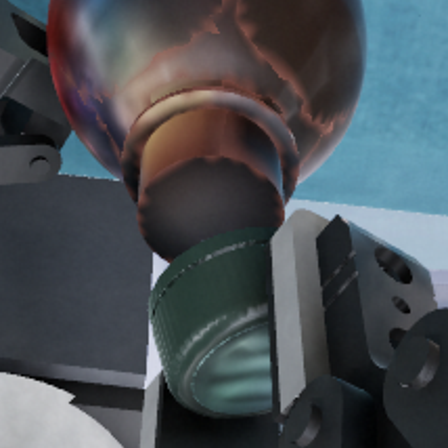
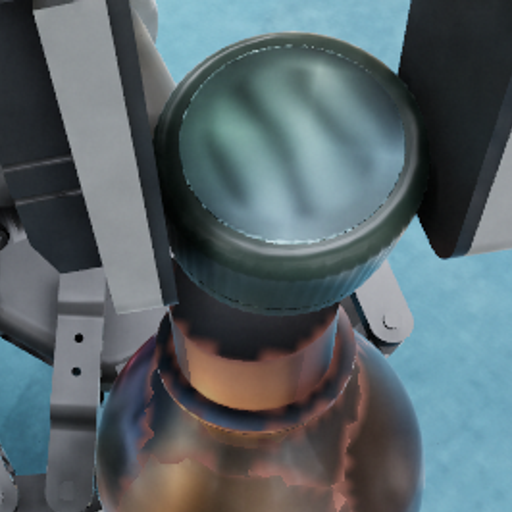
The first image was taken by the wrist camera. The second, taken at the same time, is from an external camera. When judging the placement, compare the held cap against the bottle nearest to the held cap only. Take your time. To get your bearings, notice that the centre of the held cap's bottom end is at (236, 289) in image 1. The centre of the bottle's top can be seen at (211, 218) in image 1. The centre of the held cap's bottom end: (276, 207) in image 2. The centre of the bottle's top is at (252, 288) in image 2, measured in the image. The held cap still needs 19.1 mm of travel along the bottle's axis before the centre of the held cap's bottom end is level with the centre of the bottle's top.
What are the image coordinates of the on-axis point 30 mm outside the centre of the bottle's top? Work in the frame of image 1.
(211, 341)
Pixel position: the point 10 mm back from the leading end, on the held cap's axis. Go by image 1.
(255, 339)
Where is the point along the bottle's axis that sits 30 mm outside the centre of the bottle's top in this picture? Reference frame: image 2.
(250, 126)
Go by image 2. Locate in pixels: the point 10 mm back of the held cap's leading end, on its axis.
(284, 167)
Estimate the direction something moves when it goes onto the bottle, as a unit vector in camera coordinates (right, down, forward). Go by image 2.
[0.14, 0.56, 0.82]
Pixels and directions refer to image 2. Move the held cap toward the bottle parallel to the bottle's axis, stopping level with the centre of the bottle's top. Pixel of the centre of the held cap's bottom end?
(274, 301)
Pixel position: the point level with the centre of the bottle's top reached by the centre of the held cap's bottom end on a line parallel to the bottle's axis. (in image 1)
(233, 215)
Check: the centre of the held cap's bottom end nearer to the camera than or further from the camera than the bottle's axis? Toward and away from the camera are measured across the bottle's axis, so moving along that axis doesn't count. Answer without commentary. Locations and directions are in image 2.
Nearer
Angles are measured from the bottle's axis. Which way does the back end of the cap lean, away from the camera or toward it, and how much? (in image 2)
Toward the camera, 18.2 degrees.
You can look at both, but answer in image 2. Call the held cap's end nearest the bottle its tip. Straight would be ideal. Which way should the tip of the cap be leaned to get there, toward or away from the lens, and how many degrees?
Toward the lens, 18.2°
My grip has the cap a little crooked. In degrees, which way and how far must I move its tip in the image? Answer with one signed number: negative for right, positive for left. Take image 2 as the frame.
-4.1°
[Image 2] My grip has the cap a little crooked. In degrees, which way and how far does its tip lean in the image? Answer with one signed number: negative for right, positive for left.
4.1°
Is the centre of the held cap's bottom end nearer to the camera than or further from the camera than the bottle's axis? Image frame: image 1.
Nearer
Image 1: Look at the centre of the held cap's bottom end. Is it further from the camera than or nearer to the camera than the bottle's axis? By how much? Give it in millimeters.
1 mm nearer
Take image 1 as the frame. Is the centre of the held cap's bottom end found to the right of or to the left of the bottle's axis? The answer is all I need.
Right
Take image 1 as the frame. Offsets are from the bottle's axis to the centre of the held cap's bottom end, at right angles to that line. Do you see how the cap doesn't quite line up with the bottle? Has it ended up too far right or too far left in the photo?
It's ended up too far right.
